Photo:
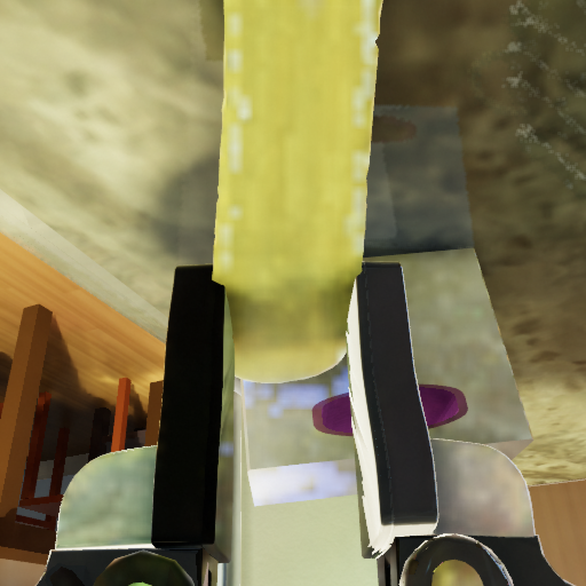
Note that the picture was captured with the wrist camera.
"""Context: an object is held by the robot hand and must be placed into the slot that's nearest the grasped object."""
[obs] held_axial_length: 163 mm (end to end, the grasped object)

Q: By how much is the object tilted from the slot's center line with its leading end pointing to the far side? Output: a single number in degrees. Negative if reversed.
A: 1
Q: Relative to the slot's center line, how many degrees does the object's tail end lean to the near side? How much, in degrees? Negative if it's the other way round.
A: 1
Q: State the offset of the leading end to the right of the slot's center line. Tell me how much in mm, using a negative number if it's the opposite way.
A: -21
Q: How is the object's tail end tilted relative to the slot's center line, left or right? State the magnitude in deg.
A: Left, 1°
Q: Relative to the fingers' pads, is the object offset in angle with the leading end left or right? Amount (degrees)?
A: Right, 1°
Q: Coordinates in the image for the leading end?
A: (284, 377)
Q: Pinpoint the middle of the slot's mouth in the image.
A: (390, 409)
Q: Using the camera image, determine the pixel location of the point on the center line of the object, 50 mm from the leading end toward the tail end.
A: (277, 225)
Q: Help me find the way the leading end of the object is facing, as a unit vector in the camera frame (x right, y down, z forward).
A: [0.01, 0.49, 0.87]
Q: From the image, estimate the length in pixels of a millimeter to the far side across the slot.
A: 4.7
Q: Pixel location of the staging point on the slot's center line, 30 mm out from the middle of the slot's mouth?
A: (416, 344)
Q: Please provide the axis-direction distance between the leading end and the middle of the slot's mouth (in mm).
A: 8 mm
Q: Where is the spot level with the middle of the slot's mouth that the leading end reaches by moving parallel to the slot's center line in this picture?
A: (285, 393)
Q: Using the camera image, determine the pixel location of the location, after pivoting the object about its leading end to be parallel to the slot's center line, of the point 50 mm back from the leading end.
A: (283, 220)
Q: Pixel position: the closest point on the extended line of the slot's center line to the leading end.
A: (396, 394)
